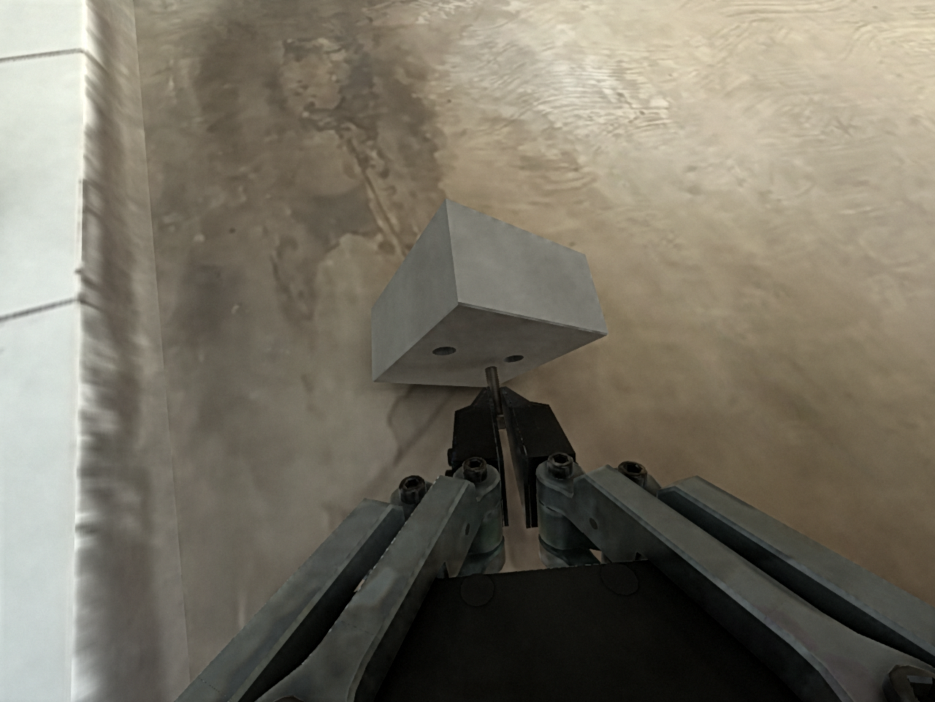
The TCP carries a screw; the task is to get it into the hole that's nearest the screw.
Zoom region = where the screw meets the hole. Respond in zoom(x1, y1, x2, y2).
zoom(420, 310, 540, 430)
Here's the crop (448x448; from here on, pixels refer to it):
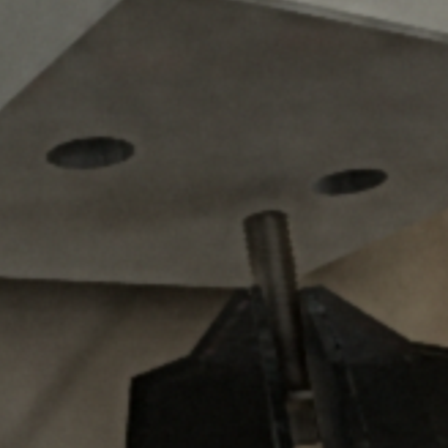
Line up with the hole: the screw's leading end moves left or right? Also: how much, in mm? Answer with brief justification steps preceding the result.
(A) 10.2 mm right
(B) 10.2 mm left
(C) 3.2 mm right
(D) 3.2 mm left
Leading end at [265, 216], hole at [348, 182]
Gap along the axis ≈ 3.3 mm
Pushed straight in, it lands at [261, 189]
Its miss has a component of 87.6 px left
Scale that way ≈ 8.59 px/mm
Offset = 87.6 / 8.59 = 10.2 mm
So: A
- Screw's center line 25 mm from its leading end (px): [298, 436]
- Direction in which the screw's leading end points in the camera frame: [-0.12, -0.93, 0.34]
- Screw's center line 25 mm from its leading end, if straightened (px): [298, 435]
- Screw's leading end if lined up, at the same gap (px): [353, 209]
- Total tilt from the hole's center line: 1°
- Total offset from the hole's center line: 10.5 mm
